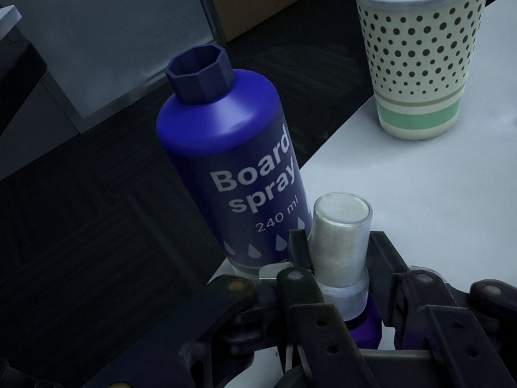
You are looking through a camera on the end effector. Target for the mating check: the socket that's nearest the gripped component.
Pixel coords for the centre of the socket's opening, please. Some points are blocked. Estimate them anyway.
(333, 301)

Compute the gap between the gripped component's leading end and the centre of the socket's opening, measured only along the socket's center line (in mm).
2 mm

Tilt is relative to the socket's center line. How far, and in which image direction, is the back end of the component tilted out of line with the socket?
4° to the left

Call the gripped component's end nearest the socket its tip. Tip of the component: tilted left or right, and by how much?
Right by 4°

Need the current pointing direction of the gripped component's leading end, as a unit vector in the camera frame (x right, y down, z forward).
[0.01, 0.83, 0.56]

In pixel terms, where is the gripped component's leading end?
(332, 295)

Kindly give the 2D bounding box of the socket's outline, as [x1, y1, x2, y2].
[297, 275, 368, 331]

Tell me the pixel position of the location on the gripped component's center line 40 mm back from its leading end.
(341, 222)

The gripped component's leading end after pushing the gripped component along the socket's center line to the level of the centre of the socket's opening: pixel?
(331, 298)

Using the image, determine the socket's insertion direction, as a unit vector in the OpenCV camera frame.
[-0.05, 0.82, 0.58]
